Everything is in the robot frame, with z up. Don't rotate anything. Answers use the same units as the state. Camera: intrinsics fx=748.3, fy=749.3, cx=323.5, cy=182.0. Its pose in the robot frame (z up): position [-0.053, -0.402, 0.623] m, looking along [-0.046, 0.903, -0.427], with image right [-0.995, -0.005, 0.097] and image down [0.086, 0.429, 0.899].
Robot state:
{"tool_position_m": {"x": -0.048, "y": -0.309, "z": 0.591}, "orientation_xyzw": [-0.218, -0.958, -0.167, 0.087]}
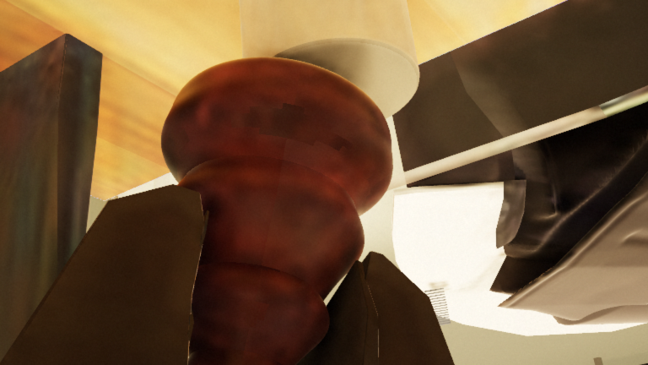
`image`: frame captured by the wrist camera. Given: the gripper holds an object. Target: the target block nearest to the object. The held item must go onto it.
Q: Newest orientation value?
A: [-0.218, -0.958, -0.167, 0.087]
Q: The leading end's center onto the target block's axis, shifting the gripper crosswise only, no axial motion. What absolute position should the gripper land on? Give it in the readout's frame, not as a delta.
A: {"x": -0.056, "y": -0.303, "z": 0.591}
